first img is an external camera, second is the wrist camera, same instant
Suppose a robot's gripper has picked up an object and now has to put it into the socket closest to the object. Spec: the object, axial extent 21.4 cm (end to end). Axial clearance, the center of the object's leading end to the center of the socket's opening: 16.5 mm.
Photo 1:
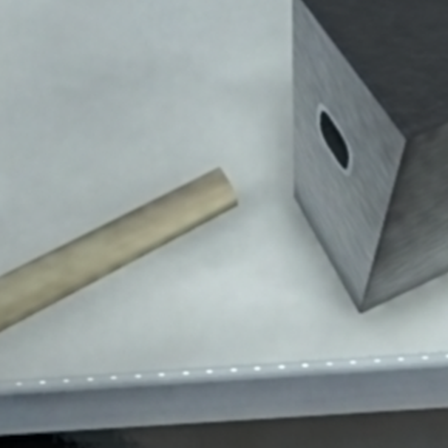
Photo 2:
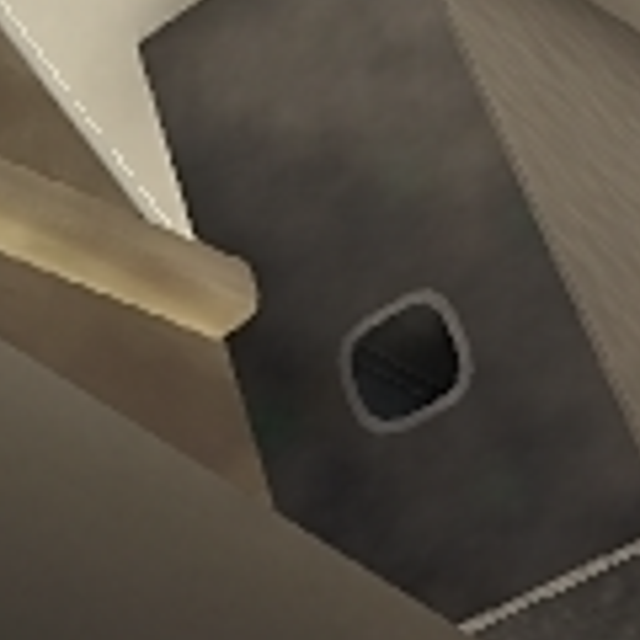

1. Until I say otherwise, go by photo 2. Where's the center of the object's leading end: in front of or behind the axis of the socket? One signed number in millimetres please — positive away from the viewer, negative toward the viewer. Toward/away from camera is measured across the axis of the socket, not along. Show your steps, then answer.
Photo 2: leading end at (226, 298), socket at (403, 362)
Photo 1: leading end at (228, 186), socket at (333, 139)
Let g be the gap along the axis, d the offset away from photo 2's camera, and s the offset downward in photo 2
s ≈ 1.9 mm
In photo 2 it looks 10.8 mm out along the axis: 0.67 g + 0.74 d - 0.01 s = 10.8
In photo 1 it looks 15.0 mm out along the axis: 0.95 g + 0.11 d - 0.29 s = 15.0
Solving: g = 16.4 mm, d = -0.2 mm
Final answer: -0.2
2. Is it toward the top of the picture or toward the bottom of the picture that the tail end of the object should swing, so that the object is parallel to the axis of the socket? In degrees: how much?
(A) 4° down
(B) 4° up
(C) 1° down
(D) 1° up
B
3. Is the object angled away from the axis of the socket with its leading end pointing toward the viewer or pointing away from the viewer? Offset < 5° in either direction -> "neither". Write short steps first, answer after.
Leading end at (226, 298)
10 mm back along its center line: (110, 248)
If it were straight, that would be at (119, 240)
The difference has a component of 5.1 px away from the viewer
At about 11.04 px/mm, that's 5.1 / 11.04 = 0.5 mm
Its tail end leans asin(0.5 / 10) = 3° that way, so its leading end points toward the viewer
Final answer: neither
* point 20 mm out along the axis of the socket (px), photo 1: (201, 194)
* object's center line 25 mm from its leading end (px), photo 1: (46, 276)
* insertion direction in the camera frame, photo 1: [0.91, -0.36, 0.18]
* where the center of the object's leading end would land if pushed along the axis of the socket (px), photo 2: (395, 390)
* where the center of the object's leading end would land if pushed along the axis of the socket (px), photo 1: (339, 140)
